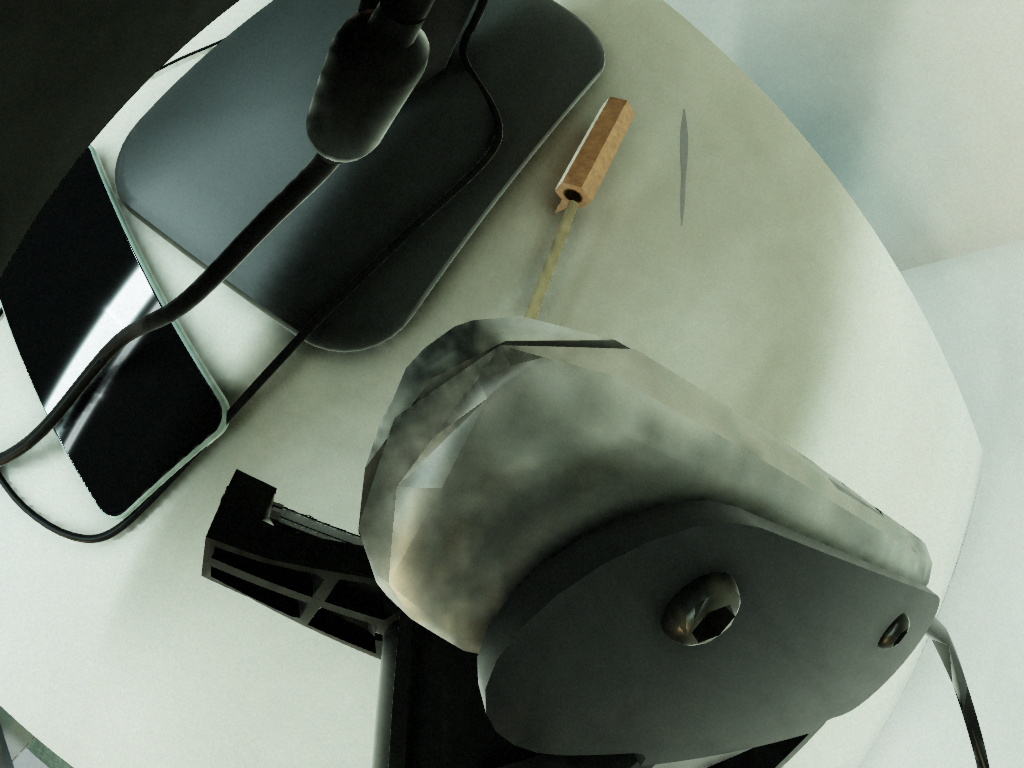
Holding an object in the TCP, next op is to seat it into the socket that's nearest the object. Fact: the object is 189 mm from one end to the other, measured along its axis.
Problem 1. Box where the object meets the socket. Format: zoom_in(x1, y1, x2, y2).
zoom_in(510, 150, 620, 260)
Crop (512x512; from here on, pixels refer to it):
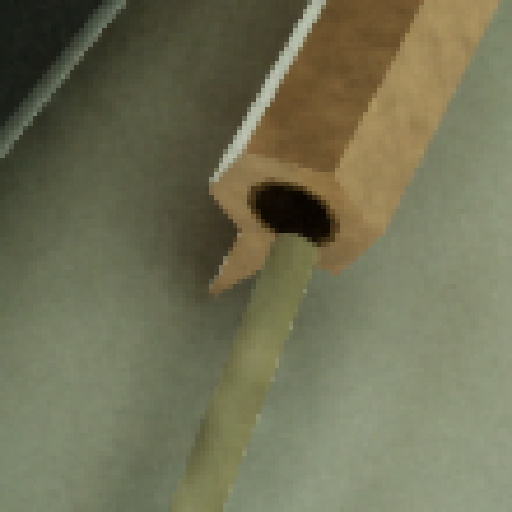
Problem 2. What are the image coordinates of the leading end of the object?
(296,246)
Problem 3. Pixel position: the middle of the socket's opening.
(293,213)
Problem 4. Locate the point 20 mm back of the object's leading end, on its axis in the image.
(225,431)
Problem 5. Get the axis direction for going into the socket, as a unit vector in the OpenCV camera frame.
[0.43, -0.88, 0.20]
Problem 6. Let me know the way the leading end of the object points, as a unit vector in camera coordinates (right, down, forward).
[0.35, -0.93, 0.11]
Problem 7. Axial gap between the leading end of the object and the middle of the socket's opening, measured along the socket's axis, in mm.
2.7 mm
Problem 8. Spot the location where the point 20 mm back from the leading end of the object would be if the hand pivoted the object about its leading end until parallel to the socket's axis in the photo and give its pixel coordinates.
(209,415)
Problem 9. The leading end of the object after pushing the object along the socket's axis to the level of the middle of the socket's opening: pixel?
(307,225)
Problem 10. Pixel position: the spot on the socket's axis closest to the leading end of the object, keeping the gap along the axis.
(281,235)
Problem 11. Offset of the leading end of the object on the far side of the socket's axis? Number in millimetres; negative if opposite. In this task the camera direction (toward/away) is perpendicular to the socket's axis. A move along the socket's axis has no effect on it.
+0.6
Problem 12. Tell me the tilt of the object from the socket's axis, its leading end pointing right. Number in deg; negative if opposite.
-5.5
